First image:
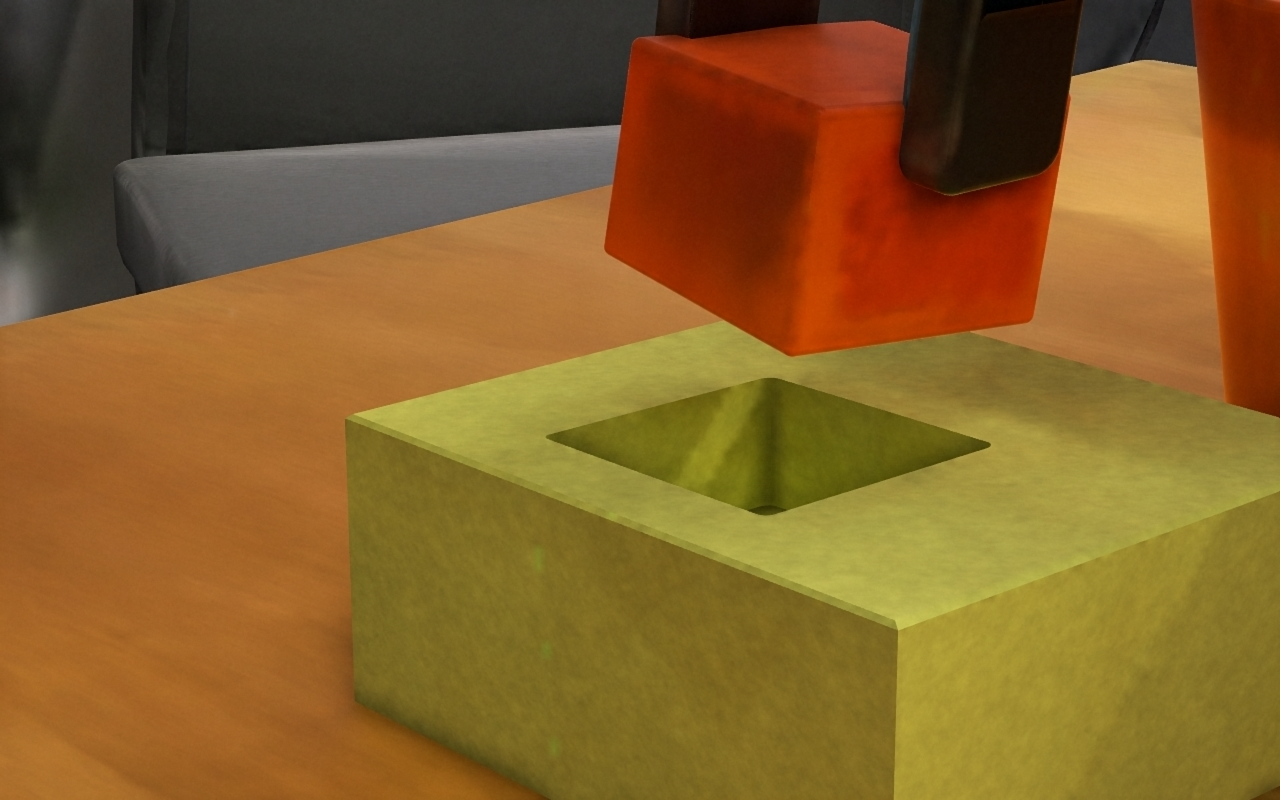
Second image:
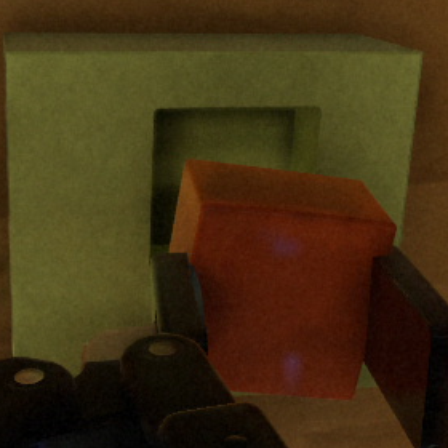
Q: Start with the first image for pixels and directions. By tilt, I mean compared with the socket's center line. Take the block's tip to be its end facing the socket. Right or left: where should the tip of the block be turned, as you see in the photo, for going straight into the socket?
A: right

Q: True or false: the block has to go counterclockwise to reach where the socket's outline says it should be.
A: True.

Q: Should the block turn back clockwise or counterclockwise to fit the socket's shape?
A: counterclockwise

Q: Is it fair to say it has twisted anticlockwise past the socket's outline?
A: No

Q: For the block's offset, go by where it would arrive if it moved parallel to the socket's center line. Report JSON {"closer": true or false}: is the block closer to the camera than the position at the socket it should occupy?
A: {"closer": false}

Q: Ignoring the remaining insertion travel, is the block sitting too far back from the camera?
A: Yes.

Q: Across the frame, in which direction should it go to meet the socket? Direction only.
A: left

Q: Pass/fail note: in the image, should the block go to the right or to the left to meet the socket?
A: To the left

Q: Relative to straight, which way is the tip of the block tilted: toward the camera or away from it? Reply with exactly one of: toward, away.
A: away

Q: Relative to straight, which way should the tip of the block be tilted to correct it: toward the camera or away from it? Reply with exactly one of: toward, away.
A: toward

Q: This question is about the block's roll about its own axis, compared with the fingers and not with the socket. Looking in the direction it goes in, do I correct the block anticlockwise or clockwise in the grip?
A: anticlockwise

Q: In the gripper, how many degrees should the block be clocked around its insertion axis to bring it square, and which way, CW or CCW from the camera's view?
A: 10° CCW

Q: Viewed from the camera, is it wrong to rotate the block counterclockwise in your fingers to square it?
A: No
